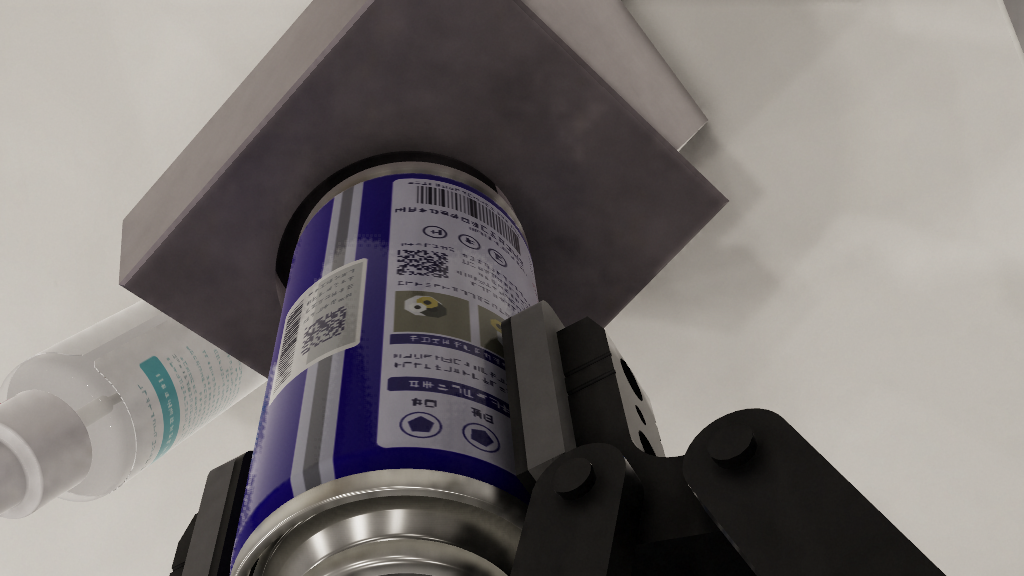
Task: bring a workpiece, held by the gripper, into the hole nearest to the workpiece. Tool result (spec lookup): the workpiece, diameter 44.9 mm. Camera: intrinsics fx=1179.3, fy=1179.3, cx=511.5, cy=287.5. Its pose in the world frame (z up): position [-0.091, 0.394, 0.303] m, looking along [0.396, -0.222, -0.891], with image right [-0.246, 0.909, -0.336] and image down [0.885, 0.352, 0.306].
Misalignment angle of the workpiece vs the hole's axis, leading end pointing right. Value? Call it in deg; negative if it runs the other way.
12
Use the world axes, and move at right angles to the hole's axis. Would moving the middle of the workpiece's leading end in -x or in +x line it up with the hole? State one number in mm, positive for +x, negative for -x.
4.2
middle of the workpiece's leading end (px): [413, 266]
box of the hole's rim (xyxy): [276, 151, 524, 376]
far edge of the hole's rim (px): [443, 366]
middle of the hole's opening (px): [402, 269]
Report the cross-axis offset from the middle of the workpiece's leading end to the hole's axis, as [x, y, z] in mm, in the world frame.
[4.2, 0.2, -0.1]
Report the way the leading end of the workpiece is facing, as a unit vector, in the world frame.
[-0.10, -0.42, -0.90]
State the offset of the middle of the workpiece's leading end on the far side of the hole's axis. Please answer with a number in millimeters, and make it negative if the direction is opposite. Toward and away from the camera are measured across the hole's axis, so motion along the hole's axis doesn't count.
-3.7
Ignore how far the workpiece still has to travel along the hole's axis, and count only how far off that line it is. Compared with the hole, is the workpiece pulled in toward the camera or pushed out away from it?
Pulled in
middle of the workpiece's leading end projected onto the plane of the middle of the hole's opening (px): [406, 249]
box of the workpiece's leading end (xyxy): [295, 160, 529, 363]
